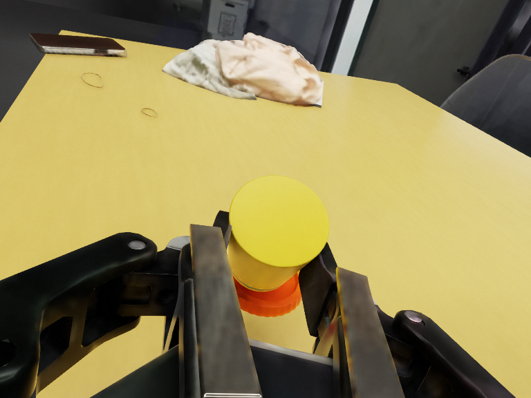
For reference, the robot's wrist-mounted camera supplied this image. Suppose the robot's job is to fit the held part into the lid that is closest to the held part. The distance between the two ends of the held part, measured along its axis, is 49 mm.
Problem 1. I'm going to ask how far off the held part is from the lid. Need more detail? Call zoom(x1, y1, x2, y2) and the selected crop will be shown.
zoom(170, 90, 420, 340)
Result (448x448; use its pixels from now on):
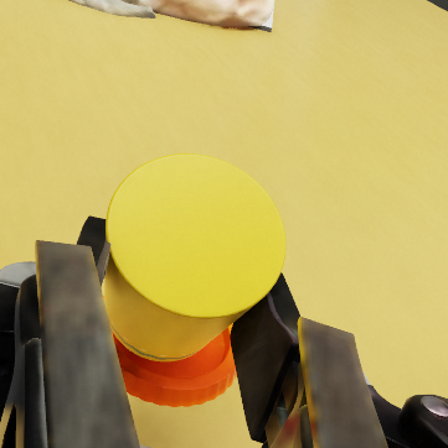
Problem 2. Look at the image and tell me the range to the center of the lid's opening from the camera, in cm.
19.6 cm
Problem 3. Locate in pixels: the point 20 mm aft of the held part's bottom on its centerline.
[175, 278]
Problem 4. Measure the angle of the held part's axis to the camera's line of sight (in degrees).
22
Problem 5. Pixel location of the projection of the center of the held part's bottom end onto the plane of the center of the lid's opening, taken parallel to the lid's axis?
[153, 336]
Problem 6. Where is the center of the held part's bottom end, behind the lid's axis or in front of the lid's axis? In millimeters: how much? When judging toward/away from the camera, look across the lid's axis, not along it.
6 mm in front
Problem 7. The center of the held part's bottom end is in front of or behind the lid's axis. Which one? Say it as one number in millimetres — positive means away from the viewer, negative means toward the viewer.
-6
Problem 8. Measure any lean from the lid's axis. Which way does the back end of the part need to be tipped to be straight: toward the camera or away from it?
The back end needs to be tipped away from the camera.
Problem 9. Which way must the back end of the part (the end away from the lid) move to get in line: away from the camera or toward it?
Away from the camera
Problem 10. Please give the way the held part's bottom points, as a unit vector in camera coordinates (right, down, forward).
[-0.18, 0.50, 0.85]
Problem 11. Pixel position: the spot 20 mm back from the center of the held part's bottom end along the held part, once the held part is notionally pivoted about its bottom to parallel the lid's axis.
[178, 252]
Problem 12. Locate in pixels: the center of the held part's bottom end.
[162, 304]
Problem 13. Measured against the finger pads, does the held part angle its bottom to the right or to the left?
right
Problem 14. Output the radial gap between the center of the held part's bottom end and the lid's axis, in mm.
7
